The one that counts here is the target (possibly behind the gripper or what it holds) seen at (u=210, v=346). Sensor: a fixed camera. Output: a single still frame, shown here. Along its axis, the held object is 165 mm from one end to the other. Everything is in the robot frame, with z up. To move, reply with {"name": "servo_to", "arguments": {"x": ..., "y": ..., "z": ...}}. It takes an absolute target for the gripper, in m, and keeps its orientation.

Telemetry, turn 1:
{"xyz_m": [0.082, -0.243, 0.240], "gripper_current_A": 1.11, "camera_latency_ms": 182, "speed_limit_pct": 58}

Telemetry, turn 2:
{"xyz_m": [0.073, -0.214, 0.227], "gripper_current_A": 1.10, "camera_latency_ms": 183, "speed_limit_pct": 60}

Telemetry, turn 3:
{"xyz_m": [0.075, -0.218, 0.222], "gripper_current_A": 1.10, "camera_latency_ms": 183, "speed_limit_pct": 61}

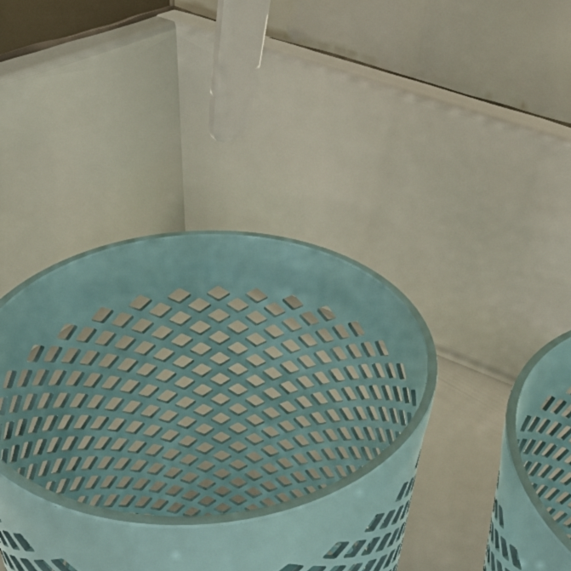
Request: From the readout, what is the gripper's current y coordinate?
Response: -0.218
